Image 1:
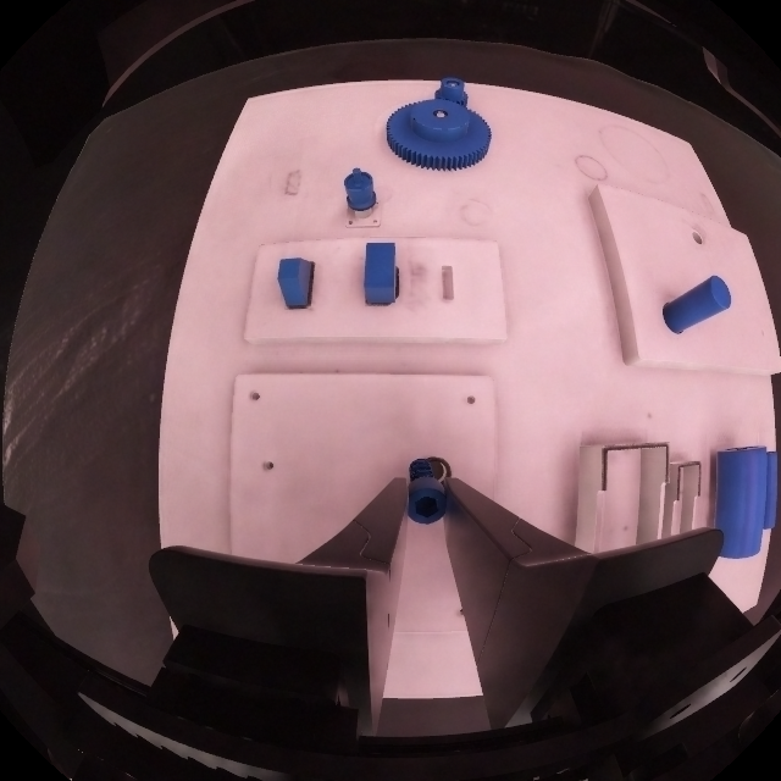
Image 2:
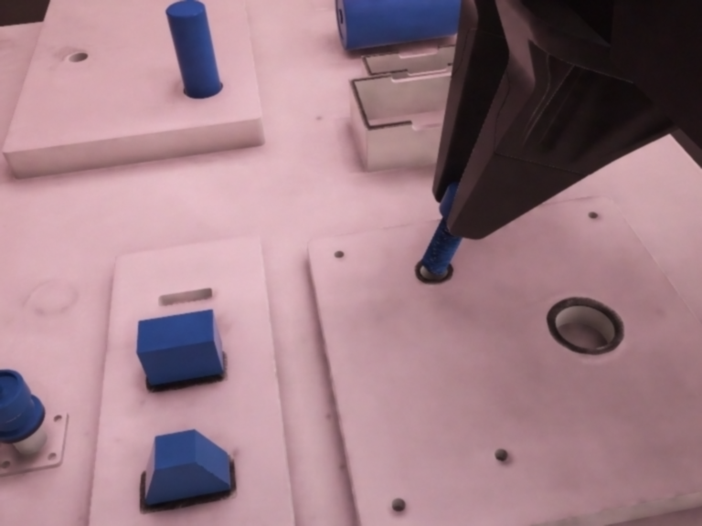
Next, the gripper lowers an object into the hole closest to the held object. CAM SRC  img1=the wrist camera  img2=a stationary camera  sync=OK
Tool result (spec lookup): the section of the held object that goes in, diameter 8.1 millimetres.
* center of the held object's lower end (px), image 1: [420, 468]
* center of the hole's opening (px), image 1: [435, 472]
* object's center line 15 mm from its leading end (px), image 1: [423, 486]
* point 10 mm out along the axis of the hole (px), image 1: [437, 474]
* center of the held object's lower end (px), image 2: [433, 266]
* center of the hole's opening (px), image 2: [433, 270]
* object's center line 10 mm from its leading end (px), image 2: [445, 241]
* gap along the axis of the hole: 8.6 mm
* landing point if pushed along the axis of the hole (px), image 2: [431, 285]
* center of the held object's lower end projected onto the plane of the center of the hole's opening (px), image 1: [419, 466]

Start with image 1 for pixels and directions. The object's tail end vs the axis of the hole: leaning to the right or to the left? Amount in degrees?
right, 2°

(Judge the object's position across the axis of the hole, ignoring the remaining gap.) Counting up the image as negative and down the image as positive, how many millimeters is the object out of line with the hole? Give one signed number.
-2.5 mm

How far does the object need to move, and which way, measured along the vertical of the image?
2.5 mm toward the bottom

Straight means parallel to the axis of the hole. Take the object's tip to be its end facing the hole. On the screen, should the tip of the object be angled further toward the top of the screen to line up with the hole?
No

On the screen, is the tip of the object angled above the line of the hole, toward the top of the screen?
Yes

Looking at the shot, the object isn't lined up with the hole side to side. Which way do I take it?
Right

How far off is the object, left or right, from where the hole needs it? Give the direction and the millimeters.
6.2 mm left
